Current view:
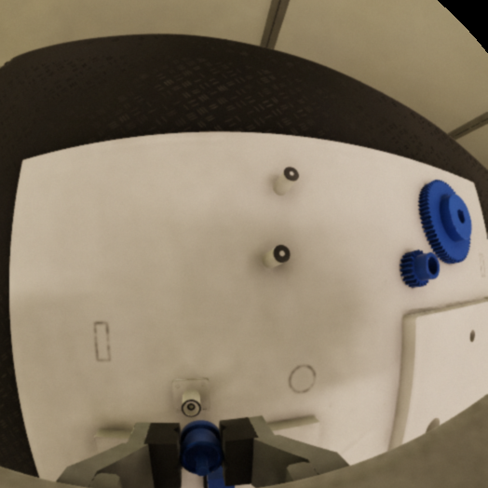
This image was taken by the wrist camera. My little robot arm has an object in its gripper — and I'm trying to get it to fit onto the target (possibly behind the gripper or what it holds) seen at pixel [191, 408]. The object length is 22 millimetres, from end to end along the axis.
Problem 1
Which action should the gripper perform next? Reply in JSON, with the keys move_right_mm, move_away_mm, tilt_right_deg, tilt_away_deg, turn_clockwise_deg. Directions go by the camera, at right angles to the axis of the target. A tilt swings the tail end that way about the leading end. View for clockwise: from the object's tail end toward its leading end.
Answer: {"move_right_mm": -3.2, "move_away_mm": -3.1, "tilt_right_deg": 0, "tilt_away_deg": 0, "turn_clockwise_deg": 0}
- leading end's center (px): (200, 437)
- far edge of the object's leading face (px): (200, 453)
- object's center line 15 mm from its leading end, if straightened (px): (201, 459)
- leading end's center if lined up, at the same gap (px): (191, 430)
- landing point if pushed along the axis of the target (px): (198, 415)
